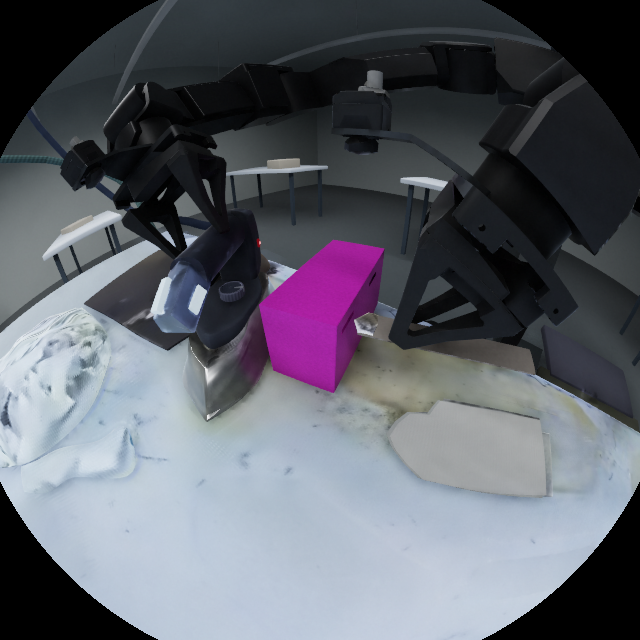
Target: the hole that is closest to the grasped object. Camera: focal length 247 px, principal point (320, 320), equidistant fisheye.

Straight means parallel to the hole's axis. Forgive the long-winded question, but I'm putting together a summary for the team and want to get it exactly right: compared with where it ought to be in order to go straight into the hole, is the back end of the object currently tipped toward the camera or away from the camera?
Toward

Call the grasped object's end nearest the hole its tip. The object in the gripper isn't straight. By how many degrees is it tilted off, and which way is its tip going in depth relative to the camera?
2°, tip away from the camera

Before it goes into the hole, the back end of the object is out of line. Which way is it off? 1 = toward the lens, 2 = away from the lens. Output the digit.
1

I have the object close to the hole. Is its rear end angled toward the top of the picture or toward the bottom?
Top

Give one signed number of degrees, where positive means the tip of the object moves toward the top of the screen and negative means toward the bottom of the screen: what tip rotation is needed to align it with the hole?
2

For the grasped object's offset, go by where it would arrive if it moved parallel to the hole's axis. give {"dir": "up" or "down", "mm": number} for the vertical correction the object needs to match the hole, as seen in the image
{"dir": "down", "mm": 1.6}

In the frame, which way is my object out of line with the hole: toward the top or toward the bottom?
top

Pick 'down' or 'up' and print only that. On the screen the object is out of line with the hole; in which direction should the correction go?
down
